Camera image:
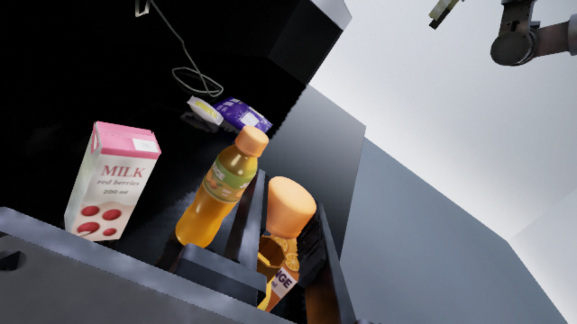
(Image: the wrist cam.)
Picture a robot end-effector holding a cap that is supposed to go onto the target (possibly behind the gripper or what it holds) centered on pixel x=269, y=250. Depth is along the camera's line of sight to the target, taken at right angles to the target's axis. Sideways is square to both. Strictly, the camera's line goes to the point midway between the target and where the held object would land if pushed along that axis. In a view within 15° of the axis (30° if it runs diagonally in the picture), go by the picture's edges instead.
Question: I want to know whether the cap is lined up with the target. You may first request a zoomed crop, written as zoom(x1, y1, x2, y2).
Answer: zoom(190, 160, 330, 300)
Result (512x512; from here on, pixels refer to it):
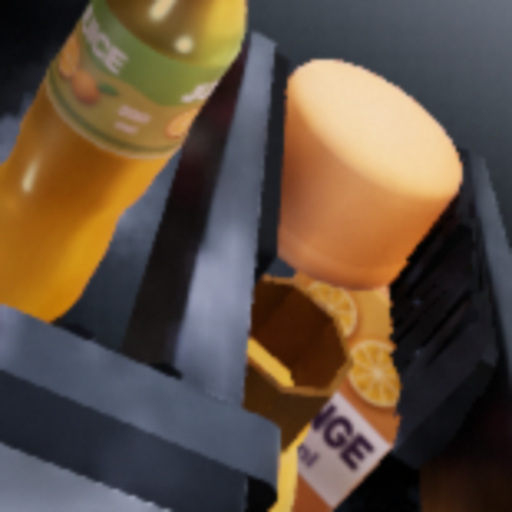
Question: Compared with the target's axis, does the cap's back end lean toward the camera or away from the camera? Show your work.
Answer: Bottom at (316, 212)
10 mm back along its center line: (349, 166)
If it were straight, that would be at (350, 168)
The difference has a component of 1.3 px away from the camera
At about 3.42 px/mm, that's 1.3 / 3.42 = 0.4 mm
Its back end leans asin(0.4 / 10) = 2° that way, so its bottom points toward the camera
Answer: away
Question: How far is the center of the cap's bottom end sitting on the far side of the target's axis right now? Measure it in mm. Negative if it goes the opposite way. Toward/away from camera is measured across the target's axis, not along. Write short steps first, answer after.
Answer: Bottom at (316, 212), target at (289, 331)
Gap along the axis ≈ 25.8 mm
Pushed straight on, it lands at (234, 317)
Its miss has a component of 24.9 px toward the camera
Scale that way ≈ 4.0 px/mm
Offset = 24.9 / 4.0 = 6.2 mm
Answer: -6.2
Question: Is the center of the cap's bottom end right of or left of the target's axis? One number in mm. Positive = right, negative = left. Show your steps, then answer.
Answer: Bottom at (316, 212), target at (289, 331)
Gap along the axis ≈ 25.8 mm
Pushed straight on, it lands at (234, 317)
Its miss has a component of 51.7 px left
Scale that way ≈ 6.05 px/mm
Offset = 51.7 / 6.05 = 8.5 mm
Answer: -8.5
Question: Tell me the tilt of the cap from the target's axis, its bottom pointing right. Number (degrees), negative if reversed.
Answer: 2
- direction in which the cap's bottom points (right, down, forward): [-0.52, 0.77, 0.36]
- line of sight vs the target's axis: 51°
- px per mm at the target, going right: 6.0
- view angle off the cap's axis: 59°
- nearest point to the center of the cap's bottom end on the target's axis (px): (372, 230)
